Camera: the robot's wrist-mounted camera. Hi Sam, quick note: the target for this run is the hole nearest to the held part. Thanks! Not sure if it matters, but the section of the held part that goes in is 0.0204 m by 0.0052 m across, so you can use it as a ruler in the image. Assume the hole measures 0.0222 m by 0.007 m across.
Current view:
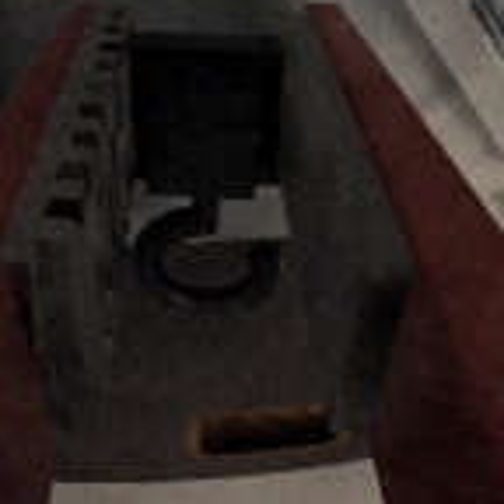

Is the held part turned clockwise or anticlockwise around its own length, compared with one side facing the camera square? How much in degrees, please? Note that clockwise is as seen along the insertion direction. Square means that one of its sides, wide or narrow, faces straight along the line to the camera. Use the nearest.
clockwise, 5 degrees
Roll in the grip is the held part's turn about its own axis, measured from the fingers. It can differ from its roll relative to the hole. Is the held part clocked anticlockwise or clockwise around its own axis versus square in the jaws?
clockwise
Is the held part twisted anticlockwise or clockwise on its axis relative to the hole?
clockwise
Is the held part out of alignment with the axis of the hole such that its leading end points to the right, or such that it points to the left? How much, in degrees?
0 degrees
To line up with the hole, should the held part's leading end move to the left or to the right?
right
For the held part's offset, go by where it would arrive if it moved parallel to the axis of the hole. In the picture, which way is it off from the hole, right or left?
left
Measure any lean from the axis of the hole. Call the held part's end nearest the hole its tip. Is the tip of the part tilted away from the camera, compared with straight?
No
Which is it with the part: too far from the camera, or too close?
Too far from the camera, 11.1 mm.
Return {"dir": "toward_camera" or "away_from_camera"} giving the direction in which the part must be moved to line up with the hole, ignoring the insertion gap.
{"dir": "toward_camera"}
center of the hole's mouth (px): (267, 431)
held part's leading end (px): (206, 310)
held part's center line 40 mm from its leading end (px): (204, 71)
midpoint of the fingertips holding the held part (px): (205, 84)
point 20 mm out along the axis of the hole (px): (277, 363)
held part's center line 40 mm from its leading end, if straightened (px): (205, 77)
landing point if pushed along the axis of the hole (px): (206, 370)
